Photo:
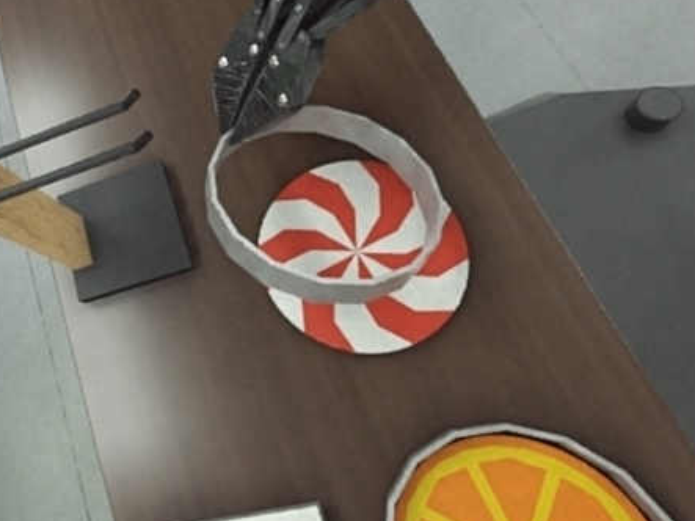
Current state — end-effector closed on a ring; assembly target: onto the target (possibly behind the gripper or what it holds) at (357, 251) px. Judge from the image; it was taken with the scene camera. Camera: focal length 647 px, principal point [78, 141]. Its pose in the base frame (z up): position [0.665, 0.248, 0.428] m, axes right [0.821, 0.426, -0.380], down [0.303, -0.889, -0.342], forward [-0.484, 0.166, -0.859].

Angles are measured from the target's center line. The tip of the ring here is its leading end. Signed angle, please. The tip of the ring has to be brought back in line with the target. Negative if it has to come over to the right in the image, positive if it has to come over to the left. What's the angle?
-18.3°
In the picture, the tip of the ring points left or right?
left
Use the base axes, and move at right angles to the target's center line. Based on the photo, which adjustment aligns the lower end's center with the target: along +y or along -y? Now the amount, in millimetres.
-y, 11.0 mm
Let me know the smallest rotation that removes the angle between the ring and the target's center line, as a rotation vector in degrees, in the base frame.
[27, -7, 0]
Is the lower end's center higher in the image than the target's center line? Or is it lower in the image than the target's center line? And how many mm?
higher, 24.1 mm
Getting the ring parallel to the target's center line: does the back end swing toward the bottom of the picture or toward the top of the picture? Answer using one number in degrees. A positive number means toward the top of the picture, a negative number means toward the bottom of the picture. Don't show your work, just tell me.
-20.0
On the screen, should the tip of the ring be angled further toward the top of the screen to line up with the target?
Yes
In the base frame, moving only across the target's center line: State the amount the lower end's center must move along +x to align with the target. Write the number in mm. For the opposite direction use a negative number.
+31.0
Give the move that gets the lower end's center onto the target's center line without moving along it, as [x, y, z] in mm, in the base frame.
[31.0, -11.0, 0.0]
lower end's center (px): [314, 206]
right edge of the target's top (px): [466, 243]
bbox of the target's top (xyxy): [258, 161, 468, 352]
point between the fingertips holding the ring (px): [230, 143]
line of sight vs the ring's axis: 39.2°
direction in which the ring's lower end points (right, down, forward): [0.05, 0.67, 0.74]
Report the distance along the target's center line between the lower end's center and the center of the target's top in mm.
Unclear when looking along the axis: roughly 2 to 53 mm. A look from the side would settle it.
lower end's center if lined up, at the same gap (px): [356, 239]
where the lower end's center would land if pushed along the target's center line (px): [318, 221]
